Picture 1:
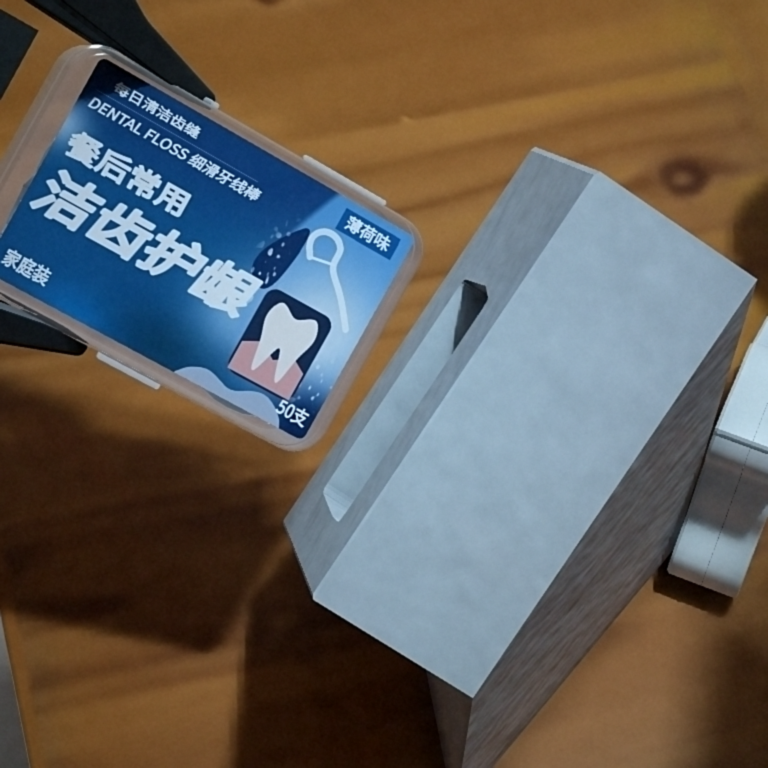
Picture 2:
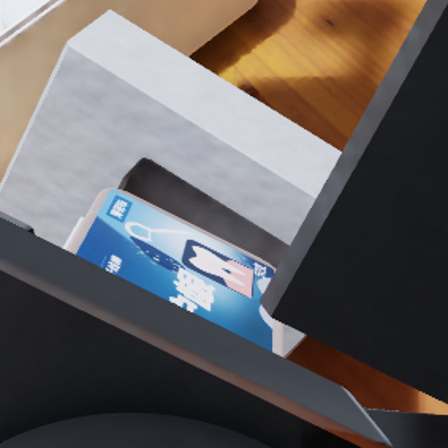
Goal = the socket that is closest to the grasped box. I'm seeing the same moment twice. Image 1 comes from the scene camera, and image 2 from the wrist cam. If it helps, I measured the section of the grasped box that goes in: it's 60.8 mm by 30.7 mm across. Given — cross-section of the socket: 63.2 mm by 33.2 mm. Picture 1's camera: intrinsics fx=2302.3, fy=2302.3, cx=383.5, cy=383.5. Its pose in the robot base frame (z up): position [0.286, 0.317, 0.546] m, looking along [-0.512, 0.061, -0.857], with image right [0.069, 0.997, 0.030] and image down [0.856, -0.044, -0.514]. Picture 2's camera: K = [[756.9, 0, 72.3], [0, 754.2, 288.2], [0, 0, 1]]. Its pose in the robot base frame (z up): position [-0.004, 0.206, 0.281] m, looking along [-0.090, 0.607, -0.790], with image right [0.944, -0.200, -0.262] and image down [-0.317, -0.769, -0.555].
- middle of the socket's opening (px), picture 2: (198, 245)
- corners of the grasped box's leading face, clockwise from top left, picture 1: (397, 236), (431, 250), (322, 451), (293, 426)
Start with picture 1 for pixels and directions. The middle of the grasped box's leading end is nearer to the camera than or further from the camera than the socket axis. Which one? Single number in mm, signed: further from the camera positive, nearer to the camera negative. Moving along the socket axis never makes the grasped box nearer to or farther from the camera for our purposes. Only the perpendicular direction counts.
+0.8
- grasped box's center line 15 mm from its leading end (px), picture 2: (165, 286)
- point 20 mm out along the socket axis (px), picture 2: (185, 276)
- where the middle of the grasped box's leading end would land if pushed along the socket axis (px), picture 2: (183, 239)
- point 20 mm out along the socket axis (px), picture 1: (332, 349)
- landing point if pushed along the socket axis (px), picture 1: (415, 376)
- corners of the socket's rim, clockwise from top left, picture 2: (139, 152), (315, 261), (254, 331), (92, 230)
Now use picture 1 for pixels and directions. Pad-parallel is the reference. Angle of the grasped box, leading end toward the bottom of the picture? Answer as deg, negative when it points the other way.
-0.3
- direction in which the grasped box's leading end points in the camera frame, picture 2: [0.23, -0.48, 0.85]
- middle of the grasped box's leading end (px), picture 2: (172, 262)
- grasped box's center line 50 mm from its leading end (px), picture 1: (172, 238)
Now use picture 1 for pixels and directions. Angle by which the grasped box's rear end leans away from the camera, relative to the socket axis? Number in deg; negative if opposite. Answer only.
-5.5
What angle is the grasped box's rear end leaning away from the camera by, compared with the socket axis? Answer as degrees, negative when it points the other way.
-5.5
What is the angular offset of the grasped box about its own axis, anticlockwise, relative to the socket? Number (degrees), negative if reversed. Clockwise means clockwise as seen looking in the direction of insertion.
+4.0
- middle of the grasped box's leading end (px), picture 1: (360, 340)
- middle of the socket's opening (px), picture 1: (404, 395)
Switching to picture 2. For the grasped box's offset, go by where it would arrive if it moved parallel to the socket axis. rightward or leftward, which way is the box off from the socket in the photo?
leftward
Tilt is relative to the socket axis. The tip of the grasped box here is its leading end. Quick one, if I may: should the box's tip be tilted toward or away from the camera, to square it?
Toward
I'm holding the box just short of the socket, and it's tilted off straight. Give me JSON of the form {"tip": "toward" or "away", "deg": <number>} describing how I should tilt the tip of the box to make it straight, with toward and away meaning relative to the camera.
{"tip": "toward", "deg": 5.1}
